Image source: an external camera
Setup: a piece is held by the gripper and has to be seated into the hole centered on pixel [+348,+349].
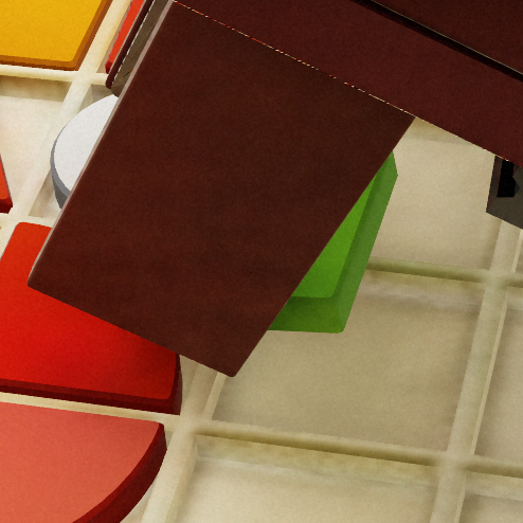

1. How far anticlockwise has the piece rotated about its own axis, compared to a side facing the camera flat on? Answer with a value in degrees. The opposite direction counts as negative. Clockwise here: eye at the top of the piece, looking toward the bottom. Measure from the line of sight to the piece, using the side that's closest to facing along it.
-26
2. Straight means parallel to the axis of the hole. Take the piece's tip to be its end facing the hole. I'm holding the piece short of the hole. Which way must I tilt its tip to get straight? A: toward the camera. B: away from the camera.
B
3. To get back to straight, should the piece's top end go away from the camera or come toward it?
Toward
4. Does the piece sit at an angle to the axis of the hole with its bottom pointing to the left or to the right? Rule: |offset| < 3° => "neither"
right
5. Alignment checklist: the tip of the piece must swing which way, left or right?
left
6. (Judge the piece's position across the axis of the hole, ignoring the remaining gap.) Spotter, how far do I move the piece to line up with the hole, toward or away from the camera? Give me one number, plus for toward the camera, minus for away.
+6.4 mm
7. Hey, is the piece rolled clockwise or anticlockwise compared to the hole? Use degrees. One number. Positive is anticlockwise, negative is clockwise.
-2
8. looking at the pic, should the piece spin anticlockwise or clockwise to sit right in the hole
anticlockwise
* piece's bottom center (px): x=257, y=245
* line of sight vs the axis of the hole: 45°
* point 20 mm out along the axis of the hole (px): x=342, y=213
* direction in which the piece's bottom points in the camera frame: [0.20, 0.72, 0.67]
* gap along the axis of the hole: 10.4 mm
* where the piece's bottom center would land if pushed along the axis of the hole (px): x=262, y=313
